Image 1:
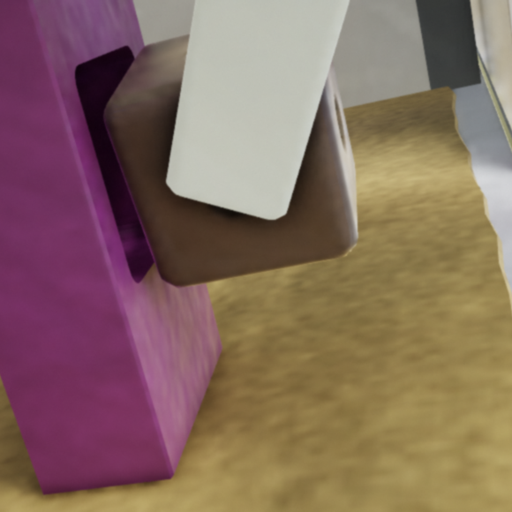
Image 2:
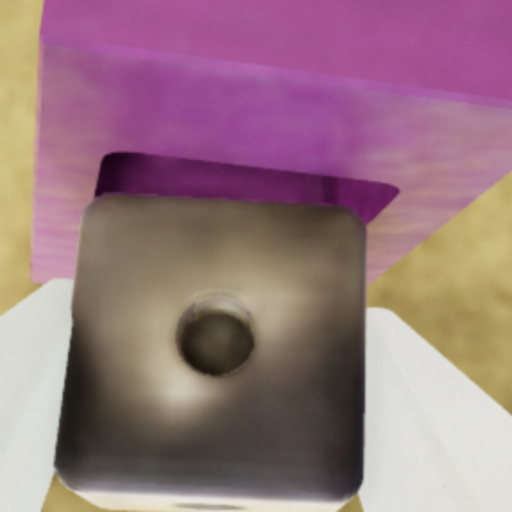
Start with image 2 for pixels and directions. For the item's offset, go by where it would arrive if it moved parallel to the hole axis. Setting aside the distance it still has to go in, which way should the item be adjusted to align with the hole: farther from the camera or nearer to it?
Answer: Nearer

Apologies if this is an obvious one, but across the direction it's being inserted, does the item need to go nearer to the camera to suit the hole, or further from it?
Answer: nearer
